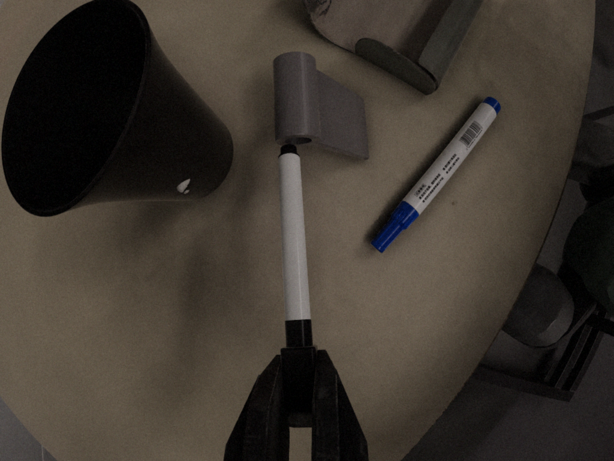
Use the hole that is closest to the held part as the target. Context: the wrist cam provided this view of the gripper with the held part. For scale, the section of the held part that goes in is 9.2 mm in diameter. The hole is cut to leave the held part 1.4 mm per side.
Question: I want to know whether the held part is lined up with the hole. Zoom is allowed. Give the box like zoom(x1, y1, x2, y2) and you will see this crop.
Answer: zoom(240, 110, 340, 210)
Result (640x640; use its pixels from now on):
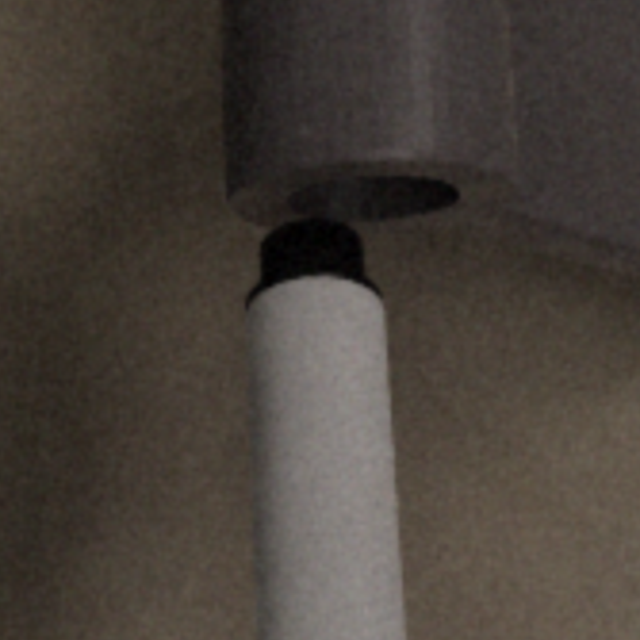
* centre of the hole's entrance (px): (372, 199)
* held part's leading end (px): (311, 245)
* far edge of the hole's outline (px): (372, 220)
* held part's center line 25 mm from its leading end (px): (327, 580)
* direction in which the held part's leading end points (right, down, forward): [-0.07, -0.95, 0.31]
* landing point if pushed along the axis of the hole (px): (309, 198)
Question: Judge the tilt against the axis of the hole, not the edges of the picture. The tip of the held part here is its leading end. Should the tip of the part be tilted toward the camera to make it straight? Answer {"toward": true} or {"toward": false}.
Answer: {"toward": true}
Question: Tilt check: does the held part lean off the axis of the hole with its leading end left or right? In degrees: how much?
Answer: left, 0.3°
